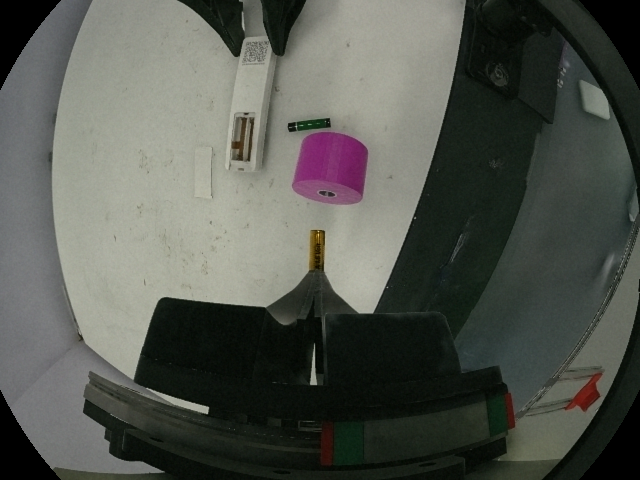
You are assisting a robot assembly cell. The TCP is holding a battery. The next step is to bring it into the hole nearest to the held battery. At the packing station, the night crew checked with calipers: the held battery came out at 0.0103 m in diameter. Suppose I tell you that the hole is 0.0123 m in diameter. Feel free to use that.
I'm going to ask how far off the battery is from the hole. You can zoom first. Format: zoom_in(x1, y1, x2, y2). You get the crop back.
zoom_in(230, 150, 360, 280)
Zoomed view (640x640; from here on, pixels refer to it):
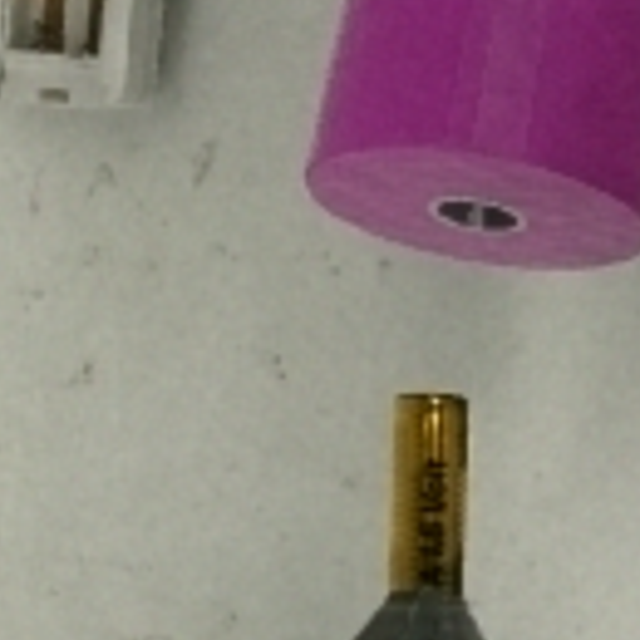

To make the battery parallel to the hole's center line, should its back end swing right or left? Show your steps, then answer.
Leading end at (431, 395)
20 mm back along its center line: (426, 544)
If it were straight, that would be at (405, 542)
The difference has a component of 21.4 px right
At about 7.5 px/mm, that's 21.4 / 7.5 = 2.9 mm
Its back end leans asin(2.9 / 20) = 8° that way, so its leading end points left
Final answer: left
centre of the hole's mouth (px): (477, 216)
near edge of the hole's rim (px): (480, 203)
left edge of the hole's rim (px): (435, 208)
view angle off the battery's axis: 85°
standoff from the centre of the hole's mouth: 28.9 mm
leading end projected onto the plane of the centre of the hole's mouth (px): (467, 194)
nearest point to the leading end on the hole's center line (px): (443, 407)
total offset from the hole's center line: 9.4 mm
